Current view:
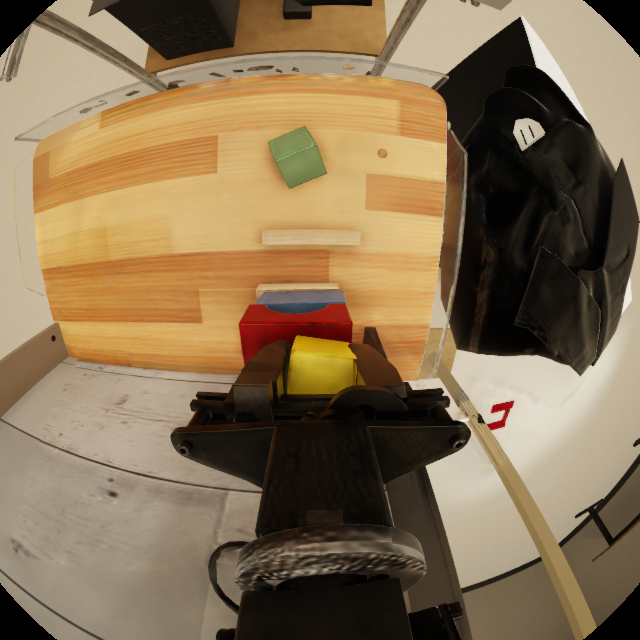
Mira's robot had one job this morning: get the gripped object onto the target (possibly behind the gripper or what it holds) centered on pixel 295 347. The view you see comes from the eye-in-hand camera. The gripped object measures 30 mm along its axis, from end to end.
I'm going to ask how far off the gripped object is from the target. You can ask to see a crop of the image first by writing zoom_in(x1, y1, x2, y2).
zoom_in(150, 250, 400, 500)
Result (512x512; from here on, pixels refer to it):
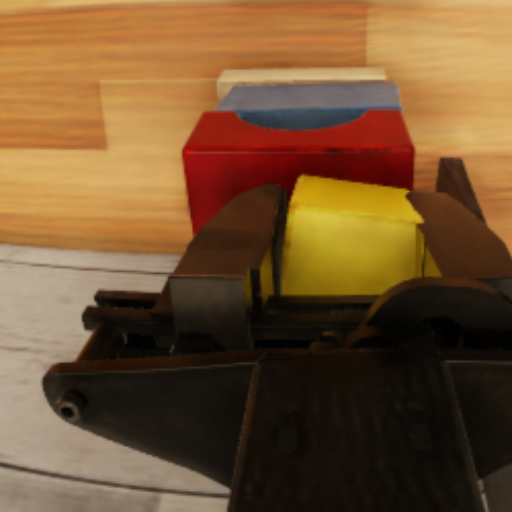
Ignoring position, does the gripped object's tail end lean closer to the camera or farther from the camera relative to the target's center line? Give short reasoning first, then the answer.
If it were straight, the gripped object would be seen about 32° from end-on
It's seen about 17° from end-on
Its tail end leans 32 - 17 = 15° closer to the camera, so its leading end points farther from the camera
Final answer: Closer
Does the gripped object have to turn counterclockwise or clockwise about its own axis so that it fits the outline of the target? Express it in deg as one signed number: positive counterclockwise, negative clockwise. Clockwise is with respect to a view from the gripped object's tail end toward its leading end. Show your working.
Across its leading end, its midline runs from (291, 228) to (401, 243)
Matched to the target, that would run from (290, 236) to (401, 235)
So it's rolled about 9° clockwise
Final answer: +9
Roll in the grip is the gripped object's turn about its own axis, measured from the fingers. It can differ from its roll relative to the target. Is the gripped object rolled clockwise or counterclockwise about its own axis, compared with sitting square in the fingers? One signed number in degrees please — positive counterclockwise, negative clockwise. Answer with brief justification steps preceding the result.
Across its leading end, its midline runs from (291, 228) to (401, 243)
Square in the fingers, that would run from (290, 236) to (401, 235)
So it's rolled about 9° clockwise
Final answer: -9
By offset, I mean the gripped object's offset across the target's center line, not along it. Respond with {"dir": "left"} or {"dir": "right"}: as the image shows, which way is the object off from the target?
{"dir": "right"}
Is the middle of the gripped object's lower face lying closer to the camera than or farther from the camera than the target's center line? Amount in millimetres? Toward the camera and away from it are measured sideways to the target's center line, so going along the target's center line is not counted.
Farther, 6.6 mm
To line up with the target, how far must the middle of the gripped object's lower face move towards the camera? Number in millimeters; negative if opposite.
+6.6
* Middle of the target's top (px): (298, 199)
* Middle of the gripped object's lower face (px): (346, 236)
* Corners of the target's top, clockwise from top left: (180, 148), (416, 145), (410, 245), (193, 246)
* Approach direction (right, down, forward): [-0.03, -0.38, 0.92]
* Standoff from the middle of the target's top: 7.1 mm
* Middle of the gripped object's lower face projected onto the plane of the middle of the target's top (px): (345, 222)
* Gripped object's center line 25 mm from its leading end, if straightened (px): (349, 294)
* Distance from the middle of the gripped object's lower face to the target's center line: 14.3 mm
